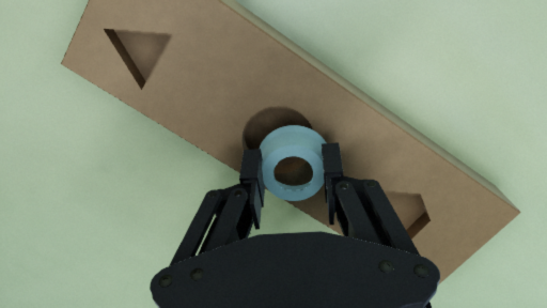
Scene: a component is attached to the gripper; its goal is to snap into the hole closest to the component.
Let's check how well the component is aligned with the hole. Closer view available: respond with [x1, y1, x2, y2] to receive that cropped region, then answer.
[190, 70, 380, 260]
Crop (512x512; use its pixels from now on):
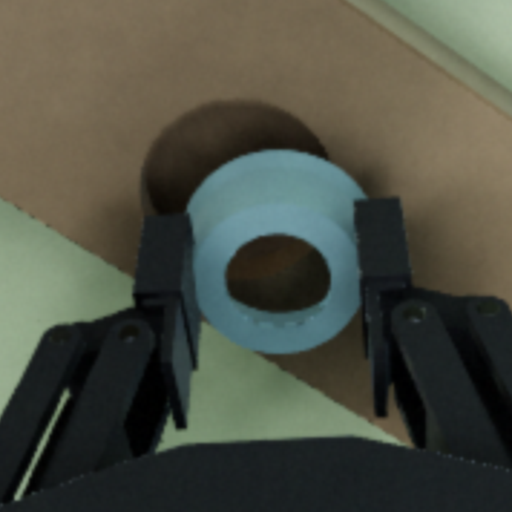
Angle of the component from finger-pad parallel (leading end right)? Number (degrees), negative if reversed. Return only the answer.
0
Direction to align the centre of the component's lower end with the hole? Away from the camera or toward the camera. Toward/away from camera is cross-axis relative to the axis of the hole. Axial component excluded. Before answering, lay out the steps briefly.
Leading end at (279,239), hole at (237,193)
Gap along the axis ≈ 6.9 mm
Pushed straight in, it lands at (278,224)
Its miss has a component of 30.1 px away from the camera
Scale that way ≈ 4.89 px/mm
Offset = 30.1 / 4.89 = 6.2 mm
Answer: Toward
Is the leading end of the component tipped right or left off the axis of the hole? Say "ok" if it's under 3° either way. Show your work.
Leading end at (279,239)
10 mm back along its center line: (278,265)
If it were straight, that would be at (279,264)
The difference has a component of 1.1 px left
At about 5.74 px/mm, that's 1.1 / 5.74 = 0.2 mm
Its rear end leans asin(0.2 / 10) = 1° that way, so its leading end points right
Answer: ok
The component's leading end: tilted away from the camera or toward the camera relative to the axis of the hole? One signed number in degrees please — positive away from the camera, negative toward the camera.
-2
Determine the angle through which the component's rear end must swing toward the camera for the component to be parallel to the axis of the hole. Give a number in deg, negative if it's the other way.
2
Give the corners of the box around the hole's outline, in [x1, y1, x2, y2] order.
[139, 99, 335, 280]
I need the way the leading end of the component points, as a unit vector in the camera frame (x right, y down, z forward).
[0.06, -0.44, 0.90]
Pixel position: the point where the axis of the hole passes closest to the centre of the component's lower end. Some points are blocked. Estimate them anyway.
(235,207)
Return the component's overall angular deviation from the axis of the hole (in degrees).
2°
